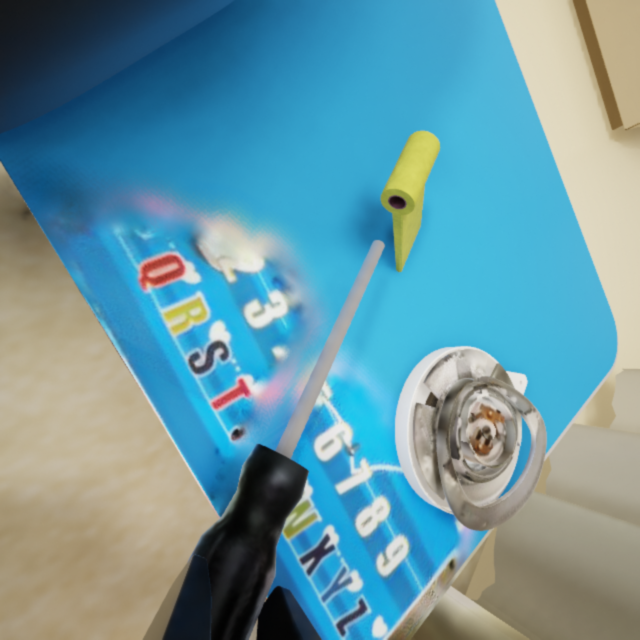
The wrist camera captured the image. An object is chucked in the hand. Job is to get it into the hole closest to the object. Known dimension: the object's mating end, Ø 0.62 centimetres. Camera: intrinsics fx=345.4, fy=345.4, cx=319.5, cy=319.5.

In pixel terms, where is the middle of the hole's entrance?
(397, 202)
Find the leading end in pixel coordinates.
(378, 244)
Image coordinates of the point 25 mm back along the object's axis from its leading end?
(361, 282)
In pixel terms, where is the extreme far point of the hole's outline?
(394, 207)
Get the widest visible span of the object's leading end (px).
12
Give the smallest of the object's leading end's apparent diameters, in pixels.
9
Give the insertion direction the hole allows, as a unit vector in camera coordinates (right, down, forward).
[0.41, -0.85, 0.31]
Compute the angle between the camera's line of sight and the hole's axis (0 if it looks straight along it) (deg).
50
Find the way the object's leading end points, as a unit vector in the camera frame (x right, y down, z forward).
[0.39, -0.80, 0.46]
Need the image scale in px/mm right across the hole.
2.0
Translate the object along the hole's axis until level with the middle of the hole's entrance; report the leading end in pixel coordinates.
(394, 209)
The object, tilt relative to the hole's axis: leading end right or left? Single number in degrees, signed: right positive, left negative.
0
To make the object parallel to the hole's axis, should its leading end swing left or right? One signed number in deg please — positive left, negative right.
0
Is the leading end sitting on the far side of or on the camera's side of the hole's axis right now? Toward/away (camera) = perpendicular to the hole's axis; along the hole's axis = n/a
far side
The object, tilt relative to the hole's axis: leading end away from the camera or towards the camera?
away
